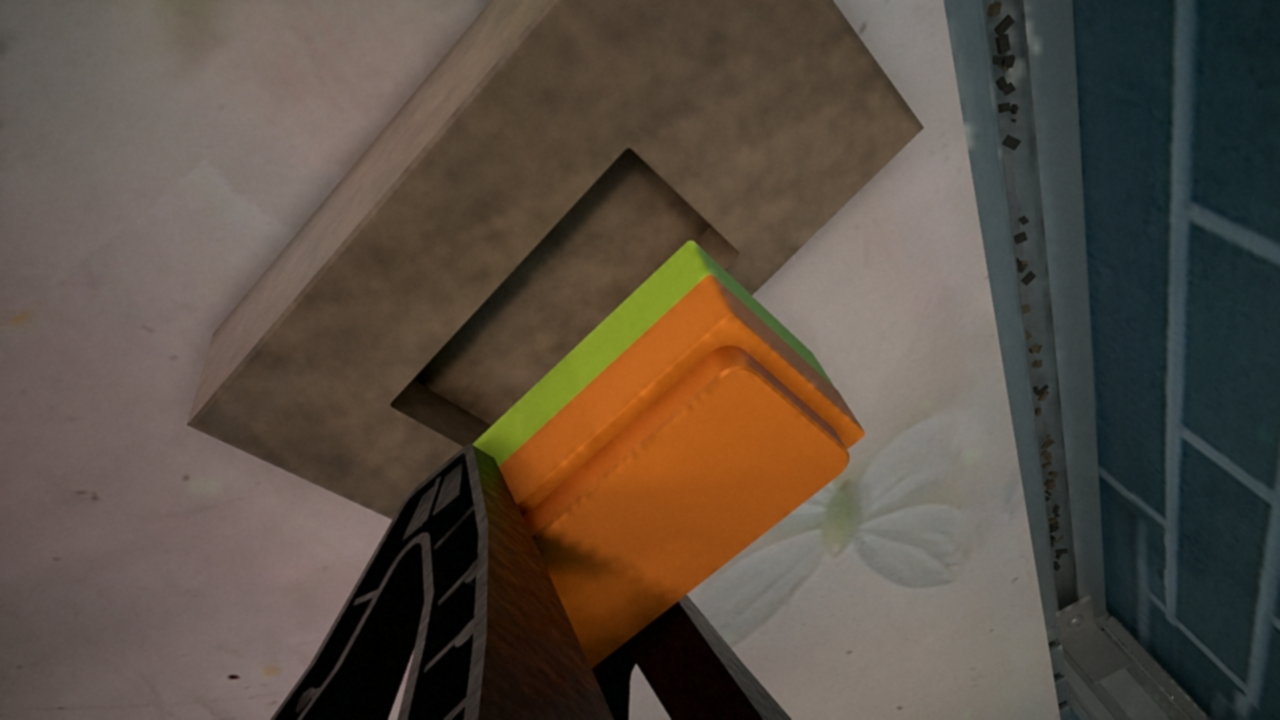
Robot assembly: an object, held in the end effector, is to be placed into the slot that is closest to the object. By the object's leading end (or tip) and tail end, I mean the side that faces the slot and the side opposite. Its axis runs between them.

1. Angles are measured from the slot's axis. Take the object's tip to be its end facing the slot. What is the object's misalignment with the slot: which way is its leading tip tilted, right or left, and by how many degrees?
Right, 5 degrees

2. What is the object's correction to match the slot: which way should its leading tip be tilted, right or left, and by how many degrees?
Left, 5 degrees

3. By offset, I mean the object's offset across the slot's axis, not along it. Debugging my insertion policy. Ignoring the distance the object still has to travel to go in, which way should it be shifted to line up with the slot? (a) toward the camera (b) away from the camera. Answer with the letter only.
a

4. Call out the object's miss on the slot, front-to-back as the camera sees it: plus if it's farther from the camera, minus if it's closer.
+2.4 mm

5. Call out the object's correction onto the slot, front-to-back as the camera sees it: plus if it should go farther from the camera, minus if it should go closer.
-2.4 mm
